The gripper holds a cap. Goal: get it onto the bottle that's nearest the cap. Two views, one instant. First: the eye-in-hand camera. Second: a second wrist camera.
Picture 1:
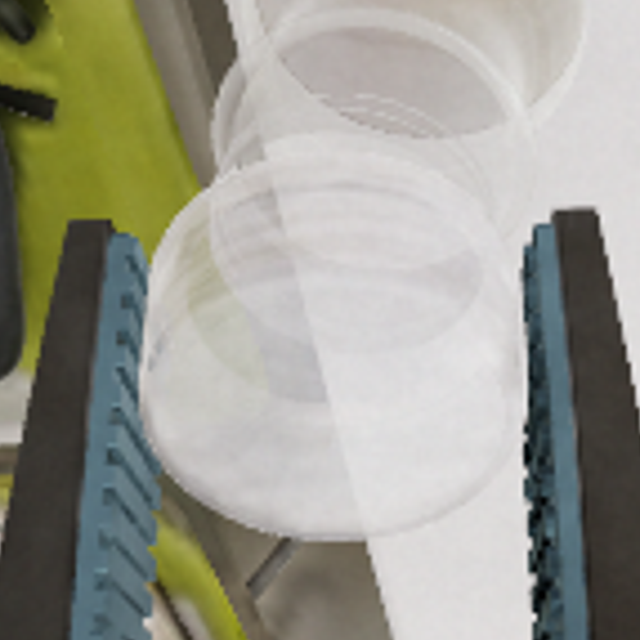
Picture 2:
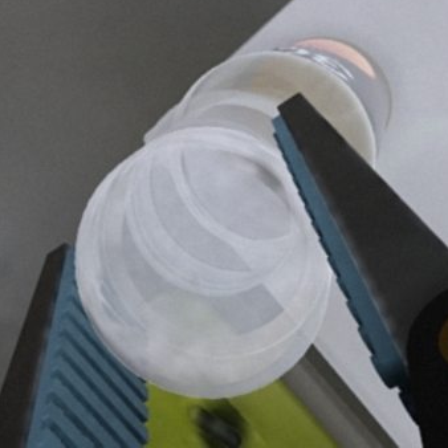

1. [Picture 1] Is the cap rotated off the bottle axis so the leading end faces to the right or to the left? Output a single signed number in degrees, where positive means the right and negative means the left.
-10

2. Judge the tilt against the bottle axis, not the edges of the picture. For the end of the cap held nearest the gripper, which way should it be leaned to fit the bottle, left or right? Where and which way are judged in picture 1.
left

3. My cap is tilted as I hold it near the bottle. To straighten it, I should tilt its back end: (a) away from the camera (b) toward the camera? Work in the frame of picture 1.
a

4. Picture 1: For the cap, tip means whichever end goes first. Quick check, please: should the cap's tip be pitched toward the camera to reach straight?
Yes

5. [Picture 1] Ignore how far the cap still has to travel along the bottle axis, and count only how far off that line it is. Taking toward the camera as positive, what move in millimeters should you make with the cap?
5.0 mm

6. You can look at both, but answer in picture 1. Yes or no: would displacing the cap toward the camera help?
Yes
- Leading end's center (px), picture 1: (335, 299)
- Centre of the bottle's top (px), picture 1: (349, 234)
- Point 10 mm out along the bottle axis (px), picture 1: (332, 290)
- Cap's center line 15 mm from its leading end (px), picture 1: (333, 391)
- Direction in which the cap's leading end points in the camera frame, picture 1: [0.02, -0.52, 0.85]
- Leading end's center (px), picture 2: (210, 242)
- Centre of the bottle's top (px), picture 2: (208, 208)
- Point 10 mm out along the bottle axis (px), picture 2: (192, 223)
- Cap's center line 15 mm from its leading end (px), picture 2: (198, 262)
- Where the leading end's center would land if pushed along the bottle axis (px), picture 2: (219, 232)
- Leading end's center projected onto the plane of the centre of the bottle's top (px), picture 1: (344, 267)

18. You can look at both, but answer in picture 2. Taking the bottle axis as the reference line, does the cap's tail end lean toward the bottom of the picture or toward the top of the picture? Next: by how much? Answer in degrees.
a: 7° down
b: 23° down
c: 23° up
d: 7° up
d

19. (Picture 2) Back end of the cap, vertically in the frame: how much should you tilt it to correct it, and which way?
7°, down
